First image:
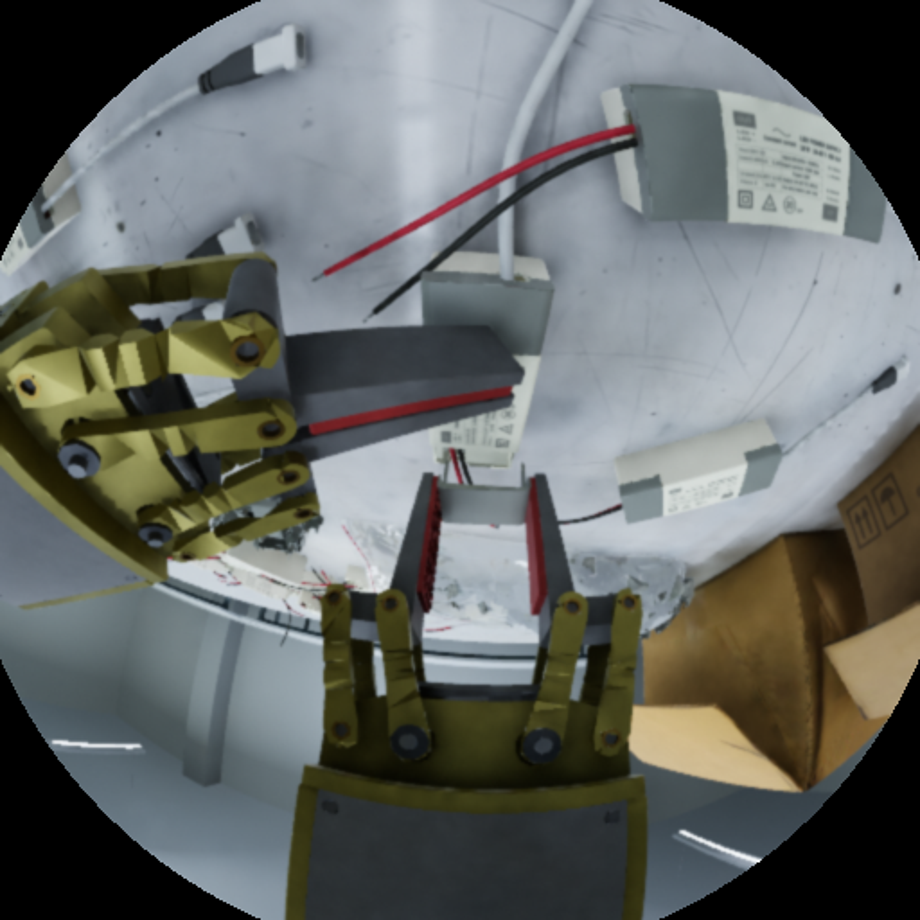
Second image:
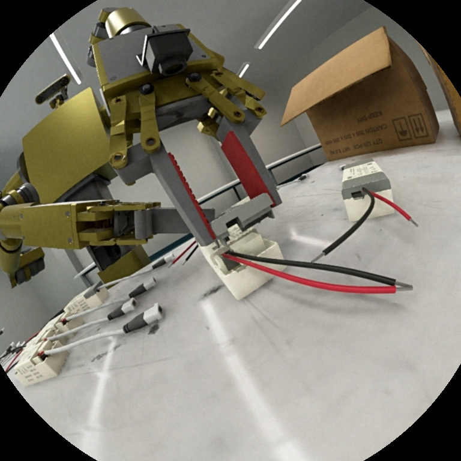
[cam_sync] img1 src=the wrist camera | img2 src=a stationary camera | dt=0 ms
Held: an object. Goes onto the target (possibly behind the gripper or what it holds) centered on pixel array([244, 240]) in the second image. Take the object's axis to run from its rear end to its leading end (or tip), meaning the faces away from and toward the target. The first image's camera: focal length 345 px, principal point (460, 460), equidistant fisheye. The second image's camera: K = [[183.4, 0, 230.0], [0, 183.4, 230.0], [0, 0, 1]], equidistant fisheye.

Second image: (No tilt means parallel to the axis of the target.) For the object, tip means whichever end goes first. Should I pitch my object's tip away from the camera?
Yes.
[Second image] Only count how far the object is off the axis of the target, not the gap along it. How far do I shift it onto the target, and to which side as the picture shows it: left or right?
3 mm to the left
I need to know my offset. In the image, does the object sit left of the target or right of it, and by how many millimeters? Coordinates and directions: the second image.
Right of it, 3 mm
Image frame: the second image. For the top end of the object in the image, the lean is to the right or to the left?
left
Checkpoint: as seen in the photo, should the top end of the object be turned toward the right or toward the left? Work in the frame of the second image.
right
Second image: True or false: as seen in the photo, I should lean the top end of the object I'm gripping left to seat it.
False
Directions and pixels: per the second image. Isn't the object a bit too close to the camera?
Yes
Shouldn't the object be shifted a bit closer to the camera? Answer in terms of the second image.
No
